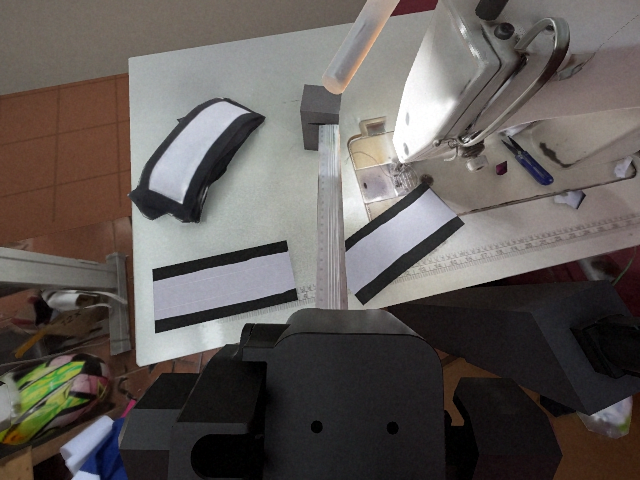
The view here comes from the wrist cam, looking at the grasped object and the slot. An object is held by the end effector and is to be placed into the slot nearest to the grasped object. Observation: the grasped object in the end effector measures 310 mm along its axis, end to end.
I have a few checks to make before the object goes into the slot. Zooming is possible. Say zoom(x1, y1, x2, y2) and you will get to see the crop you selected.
zoom(280, 110, 380, 210)
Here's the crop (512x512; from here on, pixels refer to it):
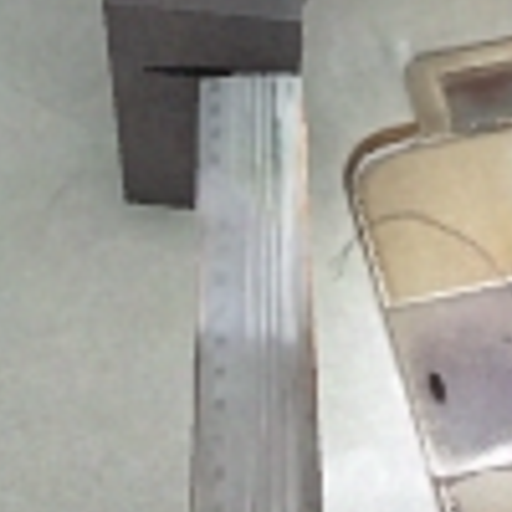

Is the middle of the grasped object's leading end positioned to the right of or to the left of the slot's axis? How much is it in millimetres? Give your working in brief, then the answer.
Leading end at [250, 77], slot at [197, 71]
Gap along the axis ≈ 2.5 mm
Pushed straight in, it lands at [251, 70]
Its miss has a component of 54.0 px to the right
Scale that way ≈ 3.49 px/mm
Offset = 54.0 / 3.49 = 15.5 mm
Final answer: 15.5 mm right

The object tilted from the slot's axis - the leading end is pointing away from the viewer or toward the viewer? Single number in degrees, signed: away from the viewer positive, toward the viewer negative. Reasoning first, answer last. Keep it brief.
If it were straight, the object would be seen about 48° from end-on
It's seen about 35° from end-on
Its rear end leans 48 - 35 = 13° toward the viewer, so its leading end points away from the viewer
Final answer: 13

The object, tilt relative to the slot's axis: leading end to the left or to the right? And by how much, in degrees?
5° left

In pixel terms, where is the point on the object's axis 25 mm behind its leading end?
[251, 136]

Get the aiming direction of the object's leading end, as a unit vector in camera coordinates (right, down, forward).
[0.01, -0.88, 0.47]
